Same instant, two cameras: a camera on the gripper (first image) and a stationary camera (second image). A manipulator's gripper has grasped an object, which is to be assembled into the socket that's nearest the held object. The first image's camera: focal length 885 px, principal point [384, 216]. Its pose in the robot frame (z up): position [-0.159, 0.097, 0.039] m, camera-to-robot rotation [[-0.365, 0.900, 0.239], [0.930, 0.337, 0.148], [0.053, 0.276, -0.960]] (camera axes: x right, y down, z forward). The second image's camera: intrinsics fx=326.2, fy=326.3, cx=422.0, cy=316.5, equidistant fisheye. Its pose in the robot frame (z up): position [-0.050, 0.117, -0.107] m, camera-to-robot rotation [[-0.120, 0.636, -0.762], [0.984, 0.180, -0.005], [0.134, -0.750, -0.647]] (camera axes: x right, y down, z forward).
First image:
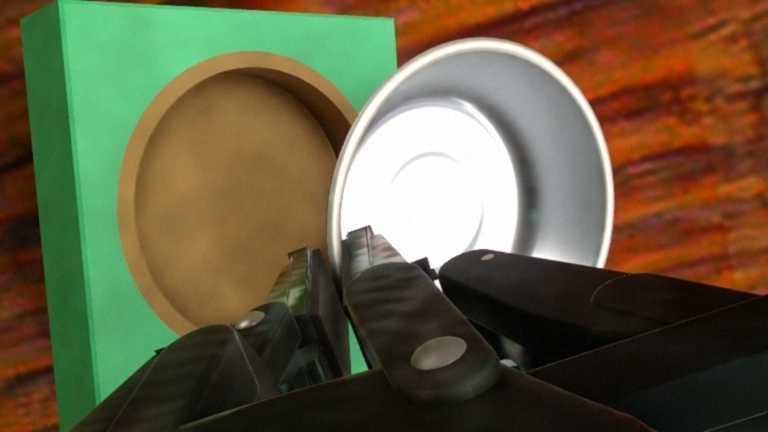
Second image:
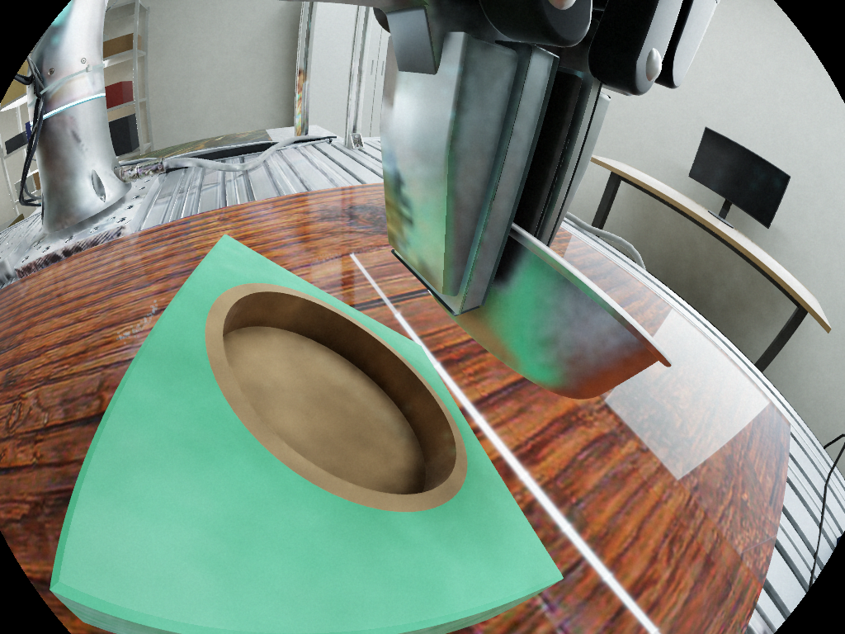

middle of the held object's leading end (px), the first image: [430, 208]
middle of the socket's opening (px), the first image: [265, 205]
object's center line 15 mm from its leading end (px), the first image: [468, 215]
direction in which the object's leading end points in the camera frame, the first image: [-0.52, -0.10, 0.85]
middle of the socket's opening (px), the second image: [352, 376]
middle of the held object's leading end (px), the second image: [503, 328]
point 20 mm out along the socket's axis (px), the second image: [400, 315]
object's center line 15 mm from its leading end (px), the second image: [538, 282]
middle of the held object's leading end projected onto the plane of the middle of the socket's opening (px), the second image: [427, 413]
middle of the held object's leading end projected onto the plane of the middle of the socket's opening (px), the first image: [348, 208]

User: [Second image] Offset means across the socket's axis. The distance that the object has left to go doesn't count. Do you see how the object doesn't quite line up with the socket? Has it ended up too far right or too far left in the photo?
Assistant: It's ended up too far right.

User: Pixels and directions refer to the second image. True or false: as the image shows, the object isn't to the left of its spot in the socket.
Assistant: True

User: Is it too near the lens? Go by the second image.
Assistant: No

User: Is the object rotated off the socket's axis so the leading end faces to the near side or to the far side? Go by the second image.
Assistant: far side

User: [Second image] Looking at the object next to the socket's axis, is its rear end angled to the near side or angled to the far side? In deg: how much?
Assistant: near side, 9°

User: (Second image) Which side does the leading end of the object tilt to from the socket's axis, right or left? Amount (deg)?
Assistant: right, 3°

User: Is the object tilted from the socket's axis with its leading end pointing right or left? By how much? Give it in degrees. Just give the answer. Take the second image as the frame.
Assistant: right, 3°

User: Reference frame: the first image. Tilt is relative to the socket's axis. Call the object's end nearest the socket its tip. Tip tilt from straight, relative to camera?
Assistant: 8° away from the camera.

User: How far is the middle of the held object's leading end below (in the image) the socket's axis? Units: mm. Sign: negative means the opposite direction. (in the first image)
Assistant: 0.8
